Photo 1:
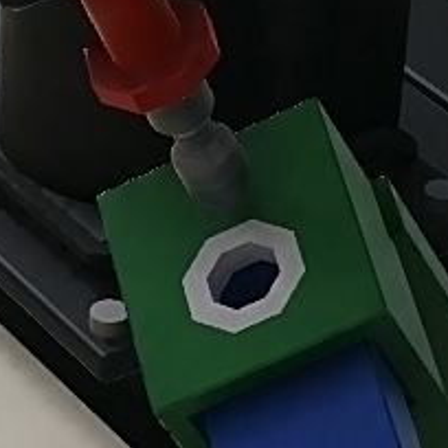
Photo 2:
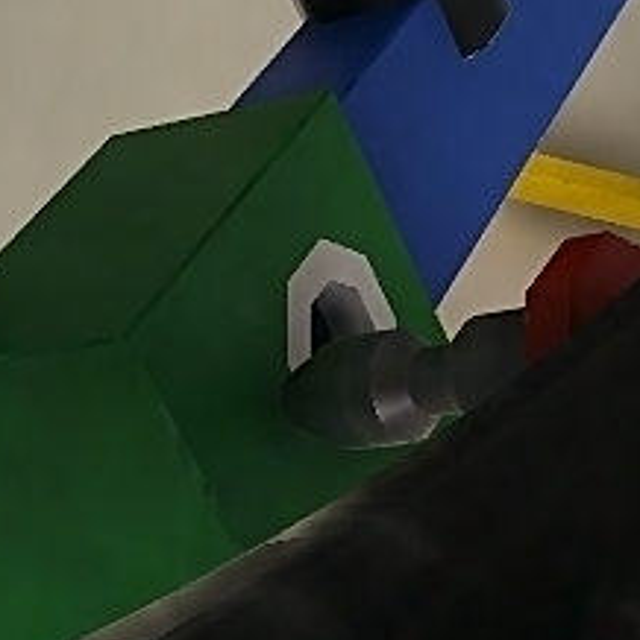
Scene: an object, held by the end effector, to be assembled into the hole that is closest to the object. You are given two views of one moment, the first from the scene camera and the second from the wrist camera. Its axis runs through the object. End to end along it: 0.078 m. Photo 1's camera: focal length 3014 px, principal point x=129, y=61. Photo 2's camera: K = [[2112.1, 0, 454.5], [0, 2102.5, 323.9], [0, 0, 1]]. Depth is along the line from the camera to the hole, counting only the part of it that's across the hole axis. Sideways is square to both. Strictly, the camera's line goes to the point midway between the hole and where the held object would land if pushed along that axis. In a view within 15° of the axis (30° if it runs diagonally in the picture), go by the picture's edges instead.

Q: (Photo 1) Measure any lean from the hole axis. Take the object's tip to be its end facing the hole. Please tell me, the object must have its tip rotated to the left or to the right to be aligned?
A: To the right.

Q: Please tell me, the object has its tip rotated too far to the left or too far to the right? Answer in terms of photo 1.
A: Too far to the left.

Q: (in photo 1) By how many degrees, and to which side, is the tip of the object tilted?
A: 5° to the left

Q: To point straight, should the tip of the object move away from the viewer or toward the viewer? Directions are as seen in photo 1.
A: away

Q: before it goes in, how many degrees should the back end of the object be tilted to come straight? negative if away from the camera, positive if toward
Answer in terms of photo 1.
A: +4°

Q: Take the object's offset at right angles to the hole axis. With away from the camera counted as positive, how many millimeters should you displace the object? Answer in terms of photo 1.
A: -7.0 mm

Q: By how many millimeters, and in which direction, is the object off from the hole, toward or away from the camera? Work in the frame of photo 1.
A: 7.0 mm away from the camera

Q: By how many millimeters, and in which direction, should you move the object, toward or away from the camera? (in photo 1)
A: 7.0 mm toward the camera
